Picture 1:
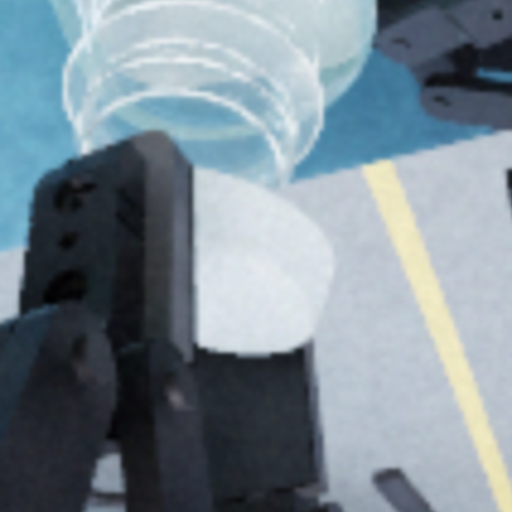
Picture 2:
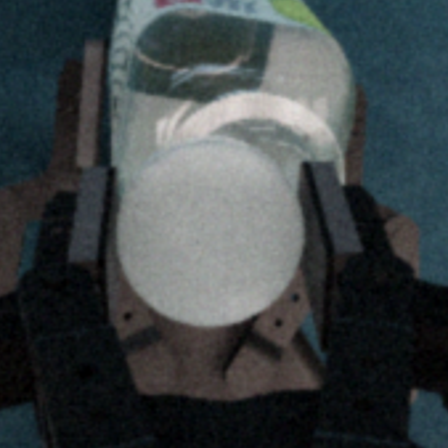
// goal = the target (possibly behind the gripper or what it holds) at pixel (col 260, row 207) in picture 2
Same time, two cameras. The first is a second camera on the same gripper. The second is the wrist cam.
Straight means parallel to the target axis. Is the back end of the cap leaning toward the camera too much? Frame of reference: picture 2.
Yes

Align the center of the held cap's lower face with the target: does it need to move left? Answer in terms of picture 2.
no

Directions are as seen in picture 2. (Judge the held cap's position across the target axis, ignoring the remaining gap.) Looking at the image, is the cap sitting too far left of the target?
Yes
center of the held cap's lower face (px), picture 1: (217, 237)
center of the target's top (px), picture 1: (182, 165)
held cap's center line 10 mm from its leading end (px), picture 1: (198, 290)
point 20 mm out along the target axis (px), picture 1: (165, 266)
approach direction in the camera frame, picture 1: [0.12, -0.71, 0.69]
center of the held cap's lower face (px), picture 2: (208, 225)
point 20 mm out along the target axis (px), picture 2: (273, 248)
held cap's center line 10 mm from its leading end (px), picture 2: (210, 234)
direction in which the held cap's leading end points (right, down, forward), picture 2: [-0.07, -0.12, 0.99]
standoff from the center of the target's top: 5.7 mm
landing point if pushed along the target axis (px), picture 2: (206, 214)
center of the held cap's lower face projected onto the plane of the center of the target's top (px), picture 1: (220, 210)

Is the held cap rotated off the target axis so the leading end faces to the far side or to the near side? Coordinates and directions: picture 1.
near side

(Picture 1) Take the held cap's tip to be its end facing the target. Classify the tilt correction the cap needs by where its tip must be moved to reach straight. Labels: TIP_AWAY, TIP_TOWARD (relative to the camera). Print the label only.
TIP_AWAY
